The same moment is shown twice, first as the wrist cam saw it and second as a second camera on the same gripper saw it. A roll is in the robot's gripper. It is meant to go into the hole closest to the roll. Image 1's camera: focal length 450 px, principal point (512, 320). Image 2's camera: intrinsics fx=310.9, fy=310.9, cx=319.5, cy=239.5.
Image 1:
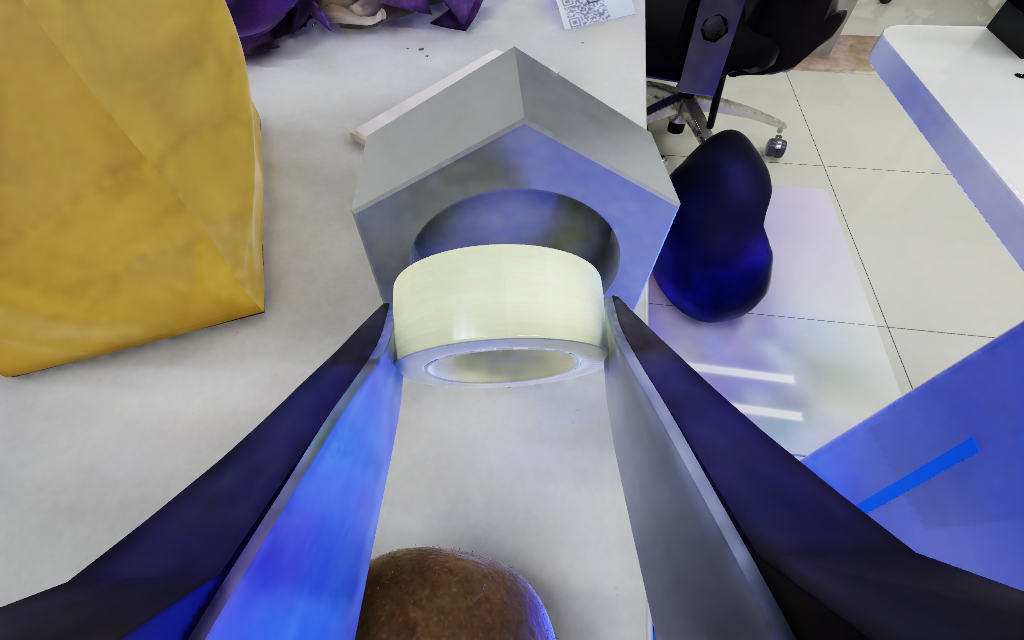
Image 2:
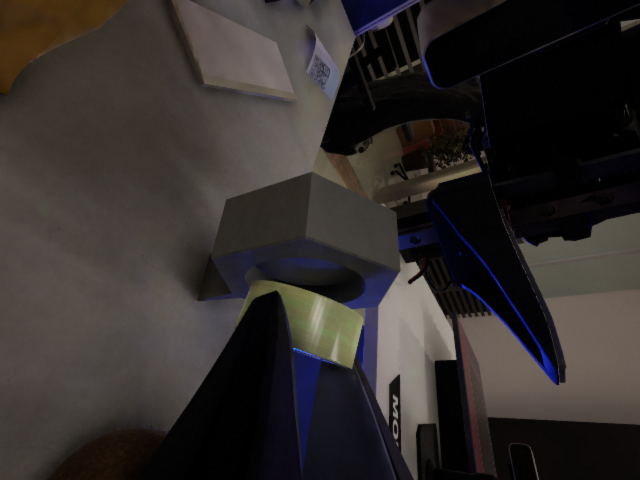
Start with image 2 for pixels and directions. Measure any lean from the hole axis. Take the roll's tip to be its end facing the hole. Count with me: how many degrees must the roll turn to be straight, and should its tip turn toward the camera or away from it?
9 degrees, away from the camera.
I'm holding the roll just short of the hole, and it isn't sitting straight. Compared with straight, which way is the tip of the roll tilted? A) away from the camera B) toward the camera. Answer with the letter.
B
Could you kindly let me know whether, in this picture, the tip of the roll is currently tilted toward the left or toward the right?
The tip is tilted toward the right.
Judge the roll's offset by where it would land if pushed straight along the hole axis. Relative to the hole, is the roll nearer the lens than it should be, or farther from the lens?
Nearer
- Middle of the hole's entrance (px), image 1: (516, 272)
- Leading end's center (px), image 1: (498, 291)
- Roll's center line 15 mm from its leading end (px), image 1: (502, 356)
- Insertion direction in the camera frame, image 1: [-0.06, -0.82, 0.57]
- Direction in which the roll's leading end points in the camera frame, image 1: [-0.06, -0.95, 0.32]
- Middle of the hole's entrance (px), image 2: (305, 285)
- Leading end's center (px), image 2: (307, 302)
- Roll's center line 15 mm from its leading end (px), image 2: (294, 341)
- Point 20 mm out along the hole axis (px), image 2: (301, 334)
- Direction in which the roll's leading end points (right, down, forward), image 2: [0.30, -0.88, 0.36]
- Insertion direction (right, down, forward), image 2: [0.06, -0.86, 0.50]
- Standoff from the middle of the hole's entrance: 9.3 mm
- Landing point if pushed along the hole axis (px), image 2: (309, 280)
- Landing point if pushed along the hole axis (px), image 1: (497, 260)
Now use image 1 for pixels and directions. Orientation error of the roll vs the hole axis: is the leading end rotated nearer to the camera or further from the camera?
Nearer
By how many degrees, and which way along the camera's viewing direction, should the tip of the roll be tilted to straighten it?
16° away from the camera
